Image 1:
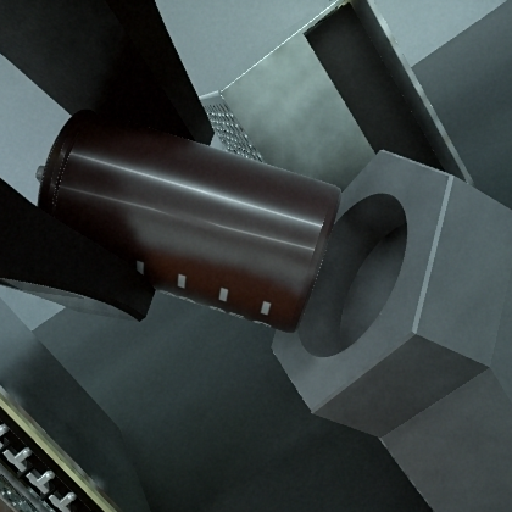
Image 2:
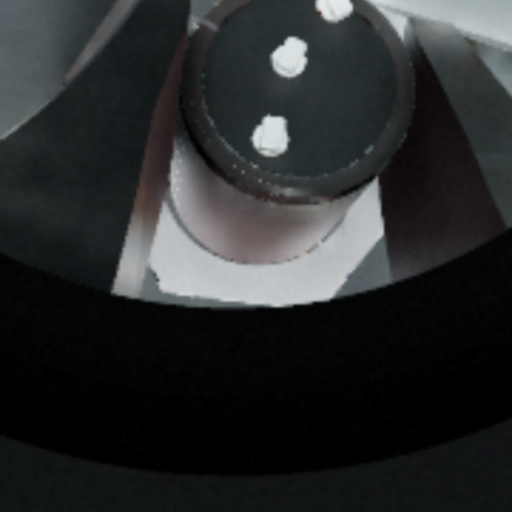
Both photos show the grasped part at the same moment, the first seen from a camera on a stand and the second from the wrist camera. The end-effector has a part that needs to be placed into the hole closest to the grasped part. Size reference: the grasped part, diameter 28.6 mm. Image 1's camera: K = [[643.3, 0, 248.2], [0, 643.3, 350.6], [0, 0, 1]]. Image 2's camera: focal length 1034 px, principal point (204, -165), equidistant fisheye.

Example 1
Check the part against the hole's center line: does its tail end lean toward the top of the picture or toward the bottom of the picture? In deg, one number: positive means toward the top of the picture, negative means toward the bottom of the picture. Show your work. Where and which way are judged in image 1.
Leading end at (319, 263)
50 mm back along its center line: (69, 184)
If it were straight, that would be at (60, 141)
The difference has a component of 38.1 px toward the bottom of the picture
At about 5.81 px/mm, that's 38.1 / 5.81 = 6.6 mm
Its tail end leans asin(6.6 / 50) = 8° that way, so its leading end points toward the top of the picture
=> -8

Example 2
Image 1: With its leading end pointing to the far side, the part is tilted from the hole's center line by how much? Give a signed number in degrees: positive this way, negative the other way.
-25
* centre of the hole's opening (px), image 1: (346, 274)
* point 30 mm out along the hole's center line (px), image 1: (209, 210)
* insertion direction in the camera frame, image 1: [0.86, 0.33, 0.40]
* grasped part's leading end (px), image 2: (258, 180)
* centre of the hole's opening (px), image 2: (259, 171)
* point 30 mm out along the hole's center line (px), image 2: (262, 212)
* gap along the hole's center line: 6.5 mm
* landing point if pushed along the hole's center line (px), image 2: (257, 172)
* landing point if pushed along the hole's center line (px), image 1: (346, 276)
